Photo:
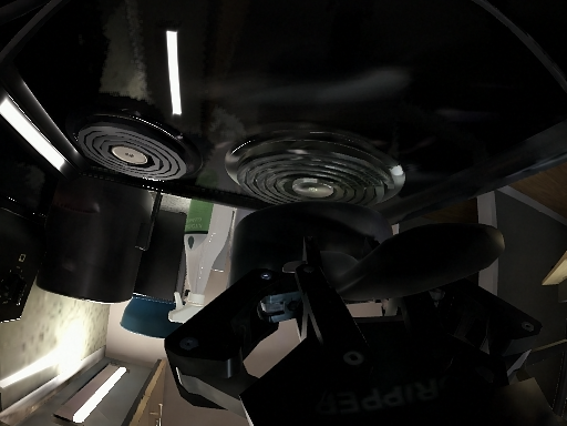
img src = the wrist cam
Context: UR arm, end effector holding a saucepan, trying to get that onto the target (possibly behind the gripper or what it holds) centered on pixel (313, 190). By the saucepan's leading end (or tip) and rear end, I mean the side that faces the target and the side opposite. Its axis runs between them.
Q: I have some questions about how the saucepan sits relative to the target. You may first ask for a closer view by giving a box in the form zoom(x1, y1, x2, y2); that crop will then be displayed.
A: zoom(200, 60, 490, 350)
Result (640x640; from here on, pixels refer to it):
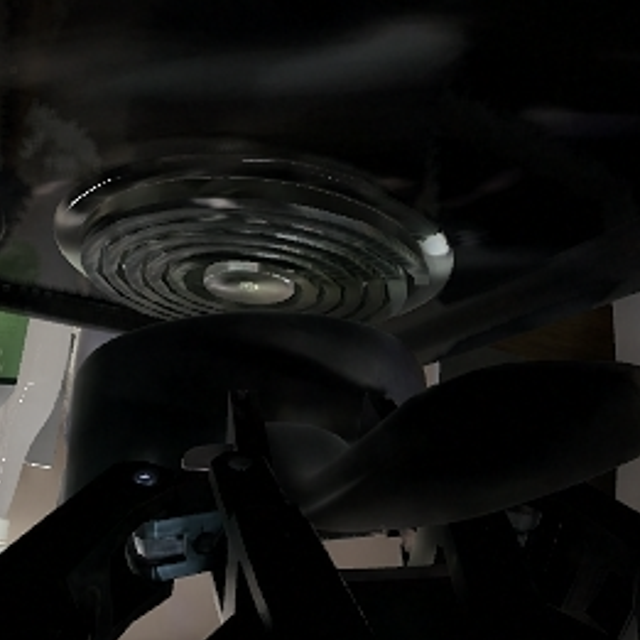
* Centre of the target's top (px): (250, 287)
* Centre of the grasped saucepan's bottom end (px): (249, 372)
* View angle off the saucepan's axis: 72 degrees
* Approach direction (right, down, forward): [0.13, -0.95, 0.26]
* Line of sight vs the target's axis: 69 degrees
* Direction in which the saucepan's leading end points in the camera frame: [0.01, -0.93, 0.37]
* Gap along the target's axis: 43.4 mm
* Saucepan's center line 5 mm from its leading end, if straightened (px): (247, 382)
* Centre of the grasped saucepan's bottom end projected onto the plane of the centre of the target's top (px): (257, 297)
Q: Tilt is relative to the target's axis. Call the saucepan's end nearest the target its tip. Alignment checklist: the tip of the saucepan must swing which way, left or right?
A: right
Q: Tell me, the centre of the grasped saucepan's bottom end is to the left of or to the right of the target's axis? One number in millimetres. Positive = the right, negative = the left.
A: 4.4
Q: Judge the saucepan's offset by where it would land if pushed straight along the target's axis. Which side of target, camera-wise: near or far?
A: Far.
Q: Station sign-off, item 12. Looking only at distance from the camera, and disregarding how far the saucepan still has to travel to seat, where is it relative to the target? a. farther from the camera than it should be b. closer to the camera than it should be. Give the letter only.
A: a
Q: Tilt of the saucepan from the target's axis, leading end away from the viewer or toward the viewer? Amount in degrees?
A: Away, 6 degrees
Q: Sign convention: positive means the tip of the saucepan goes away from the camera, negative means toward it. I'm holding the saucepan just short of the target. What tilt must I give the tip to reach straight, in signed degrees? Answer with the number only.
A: -6
